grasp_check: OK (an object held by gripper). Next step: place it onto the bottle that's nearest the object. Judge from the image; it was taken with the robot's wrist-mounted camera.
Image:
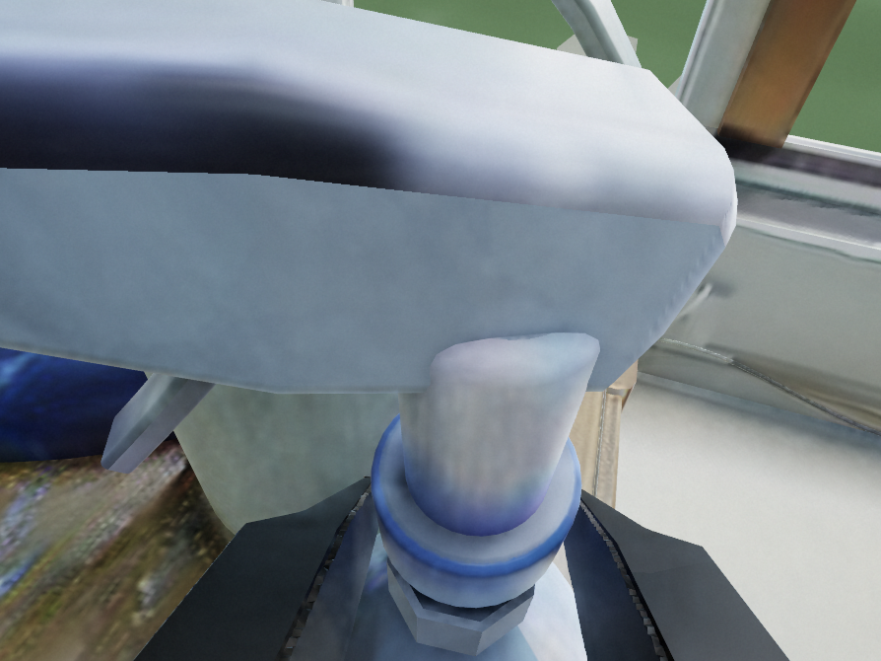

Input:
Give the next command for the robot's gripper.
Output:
Swing the object's upper end 6 degrees farther from the camera, pivoting on its leading end. Move the object 6 mm closer to the camera. Then slide it straight on.
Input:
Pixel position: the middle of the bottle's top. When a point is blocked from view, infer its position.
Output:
(466, 549)
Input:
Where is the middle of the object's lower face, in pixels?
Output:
(472, 508)
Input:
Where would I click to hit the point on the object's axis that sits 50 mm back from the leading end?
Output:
(501, 299)
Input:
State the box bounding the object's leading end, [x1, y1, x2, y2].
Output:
[379, 430, 562, 607]
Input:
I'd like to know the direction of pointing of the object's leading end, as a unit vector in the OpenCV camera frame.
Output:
[-0.08, 0.64, 0.76]
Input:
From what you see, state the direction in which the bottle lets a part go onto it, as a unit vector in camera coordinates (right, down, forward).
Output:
[-0.10, 0.71, 0.69]
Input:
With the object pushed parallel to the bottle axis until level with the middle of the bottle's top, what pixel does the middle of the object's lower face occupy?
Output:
(470, 519)
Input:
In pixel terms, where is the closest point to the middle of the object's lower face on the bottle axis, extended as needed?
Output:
(467, 538)
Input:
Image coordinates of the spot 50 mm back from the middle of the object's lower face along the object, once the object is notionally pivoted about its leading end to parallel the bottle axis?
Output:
(512, 268)
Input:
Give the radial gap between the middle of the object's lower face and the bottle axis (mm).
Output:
6 mm
